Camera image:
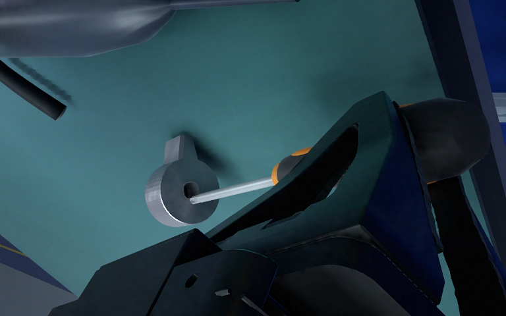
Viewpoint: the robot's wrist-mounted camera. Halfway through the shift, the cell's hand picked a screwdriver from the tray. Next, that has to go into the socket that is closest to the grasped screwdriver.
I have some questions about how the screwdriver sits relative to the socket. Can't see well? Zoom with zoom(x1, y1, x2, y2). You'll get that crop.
zoom(140, 150, 240, 250)
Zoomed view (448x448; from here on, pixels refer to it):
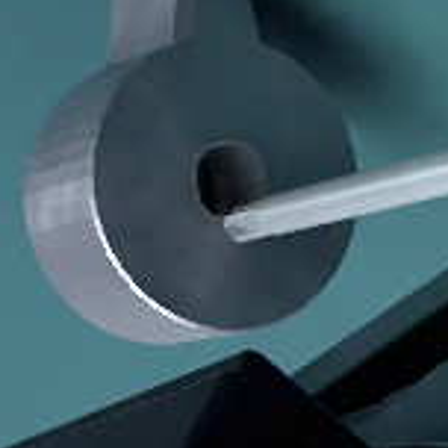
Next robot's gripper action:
Shift the screwdriver 4.8 mm up in the image and 1.6 mm away from the camera. Then slide it straight in.
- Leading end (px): x=229, y=226
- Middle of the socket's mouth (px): x=229, y=181
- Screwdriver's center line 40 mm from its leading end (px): x=410, y=180
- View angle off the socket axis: 28 degrees
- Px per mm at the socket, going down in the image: 9.1
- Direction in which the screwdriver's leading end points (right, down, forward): [-0.53, 0.17, 0.83]
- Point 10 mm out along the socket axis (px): x=271, y=169
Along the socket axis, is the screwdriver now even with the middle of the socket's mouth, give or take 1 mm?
Yes
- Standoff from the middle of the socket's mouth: 0.5 mm
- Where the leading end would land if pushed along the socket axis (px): x=227, y=226
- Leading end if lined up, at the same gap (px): x=231, y=180
